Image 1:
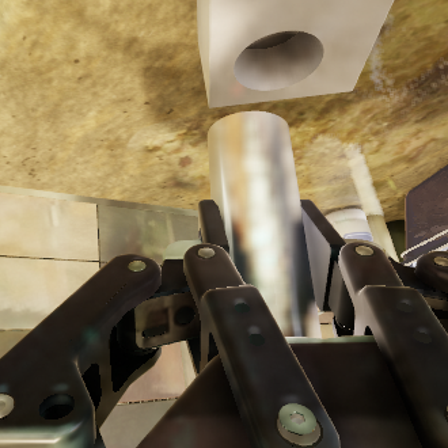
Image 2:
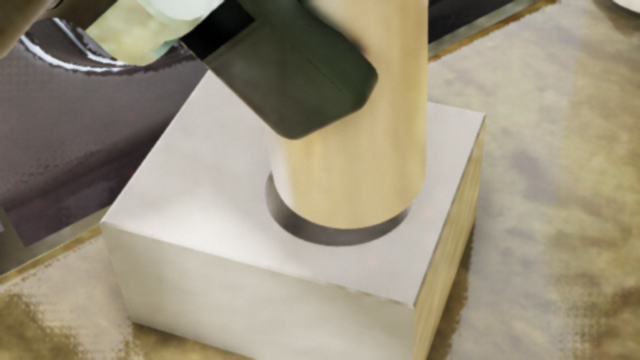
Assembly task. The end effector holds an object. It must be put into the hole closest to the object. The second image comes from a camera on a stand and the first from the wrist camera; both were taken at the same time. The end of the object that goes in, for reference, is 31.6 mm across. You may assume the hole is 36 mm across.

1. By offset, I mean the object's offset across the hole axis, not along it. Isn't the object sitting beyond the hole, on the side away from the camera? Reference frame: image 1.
Yes
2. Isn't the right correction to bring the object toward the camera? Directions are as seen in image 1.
Yes
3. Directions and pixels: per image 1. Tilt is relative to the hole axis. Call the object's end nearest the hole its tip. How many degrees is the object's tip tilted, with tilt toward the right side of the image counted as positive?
5°
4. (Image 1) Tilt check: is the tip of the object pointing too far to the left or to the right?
right
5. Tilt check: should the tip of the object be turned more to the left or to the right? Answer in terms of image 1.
left
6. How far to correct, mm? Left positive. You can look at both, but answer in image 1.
-17.7 mm
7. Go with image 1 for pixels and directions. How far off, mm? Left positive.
17.7 mm
